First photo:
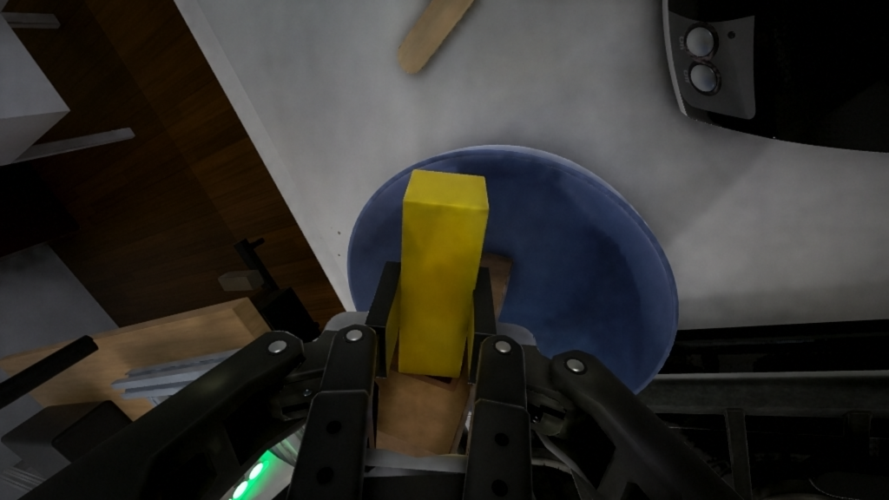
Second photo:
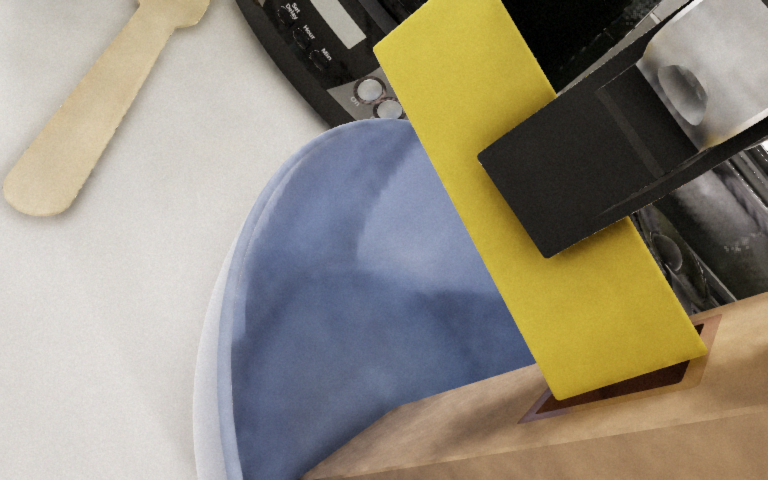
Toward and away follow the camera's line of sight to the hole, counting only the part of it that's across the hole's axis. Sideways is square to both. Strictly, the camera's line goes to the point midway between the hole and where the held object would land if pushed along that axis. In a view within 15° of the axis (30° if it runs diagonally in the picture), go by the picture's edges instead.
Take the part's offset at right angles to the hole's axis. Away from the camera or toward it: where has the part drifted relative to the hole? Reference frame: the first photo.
Toward it
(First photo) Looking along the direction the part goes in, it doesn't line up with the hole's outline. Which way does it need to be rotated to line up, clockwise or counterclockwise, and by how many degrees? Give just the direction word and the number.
clockwise 17
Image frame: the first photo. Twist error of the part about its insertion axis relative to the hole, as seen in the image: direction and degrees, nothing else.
counterclockwise 17°
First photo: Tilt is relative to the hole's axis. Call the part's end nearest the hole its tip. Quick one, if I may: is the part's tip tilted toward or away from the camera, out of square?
Away
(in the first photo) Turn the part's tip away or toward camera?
toward
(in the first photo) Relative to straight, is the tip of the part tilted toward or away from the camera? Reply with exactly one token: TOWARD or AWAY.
AWAY
